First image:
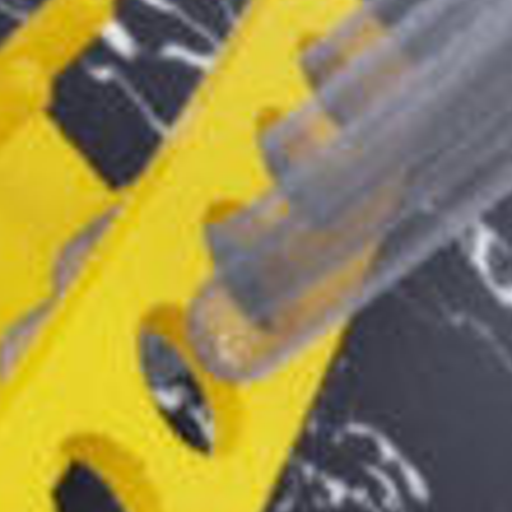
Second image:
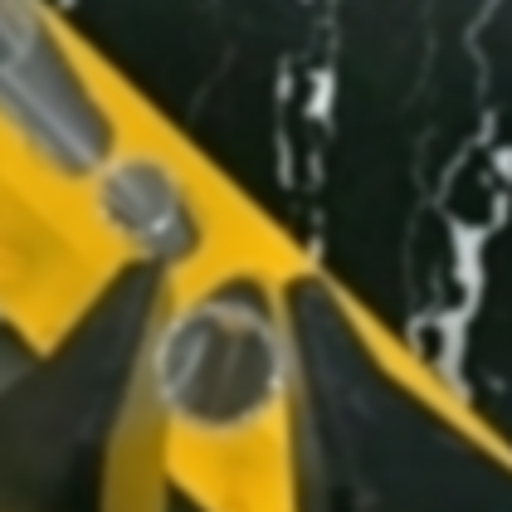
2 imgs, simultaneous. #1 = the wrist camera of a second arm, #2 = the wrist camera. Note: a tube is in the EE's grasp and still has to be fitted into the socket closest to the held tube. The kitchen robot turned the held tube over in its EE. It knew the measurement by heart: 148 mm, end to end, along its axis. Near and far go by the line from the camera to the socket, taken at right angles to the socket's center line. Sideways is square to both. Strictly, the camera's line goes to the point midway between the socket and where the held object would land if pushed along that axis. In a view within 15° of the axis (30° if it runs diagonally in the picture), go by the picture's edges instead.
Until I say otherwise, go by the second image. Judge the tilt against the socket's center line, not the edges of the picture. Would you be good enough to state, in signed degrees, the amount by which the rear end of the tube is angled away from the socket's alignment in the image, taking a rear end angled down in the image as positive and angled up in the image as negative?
+3°

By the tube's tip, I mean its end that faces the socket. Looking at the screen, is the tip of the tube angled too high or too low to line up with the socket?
Too high

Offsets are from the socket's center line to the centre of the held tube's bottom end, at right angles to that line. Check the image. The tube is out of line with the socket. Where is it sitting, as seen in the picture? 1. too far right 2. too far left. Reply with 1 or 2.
2

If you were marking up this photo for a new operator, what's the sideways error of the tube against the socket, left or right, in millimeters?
Left, 3.4 mm
